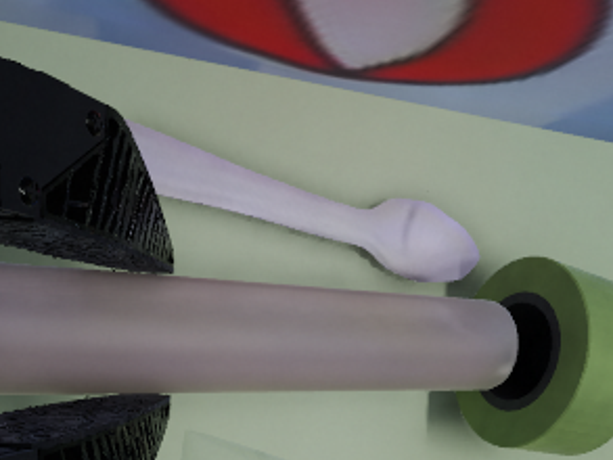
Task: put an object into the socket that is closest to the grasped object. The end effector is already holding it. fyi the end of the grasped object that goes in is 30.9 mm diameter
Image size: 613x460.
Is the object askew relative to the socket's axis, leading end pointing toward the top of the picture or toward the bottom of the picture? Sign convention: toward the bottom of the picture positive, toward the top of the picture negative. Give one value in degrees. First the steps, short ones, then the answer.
Leading end at (491, 345)
50 mm back along its center line: (363, 341)
If it were straight, that would be at (367, 315)
The difference has a component of 25.5 px toward the bottom of the picture
At about 3.34 px/mm, that's 25.5 / 3.34 = 7.6 mm
Its tail end leans asin(7.6 / 50) = 9° that way, so its leading end points toward the top of the picture
Answer: -9

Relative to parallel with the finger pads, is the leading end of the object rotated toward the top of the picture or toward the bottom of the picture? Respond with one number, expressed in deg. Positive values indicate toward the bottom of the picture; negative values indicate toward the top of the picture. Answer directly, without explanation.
0

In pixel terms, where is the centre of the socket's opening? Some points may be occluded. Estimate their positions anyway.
(514, 351)

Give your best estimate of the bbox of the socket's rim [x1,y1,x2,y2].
[480, 302, 551, 400]

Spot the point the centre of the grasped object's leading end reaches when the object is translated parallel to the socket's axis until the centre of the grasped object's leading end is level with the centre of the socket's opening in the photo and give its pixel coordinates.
(519, 352)
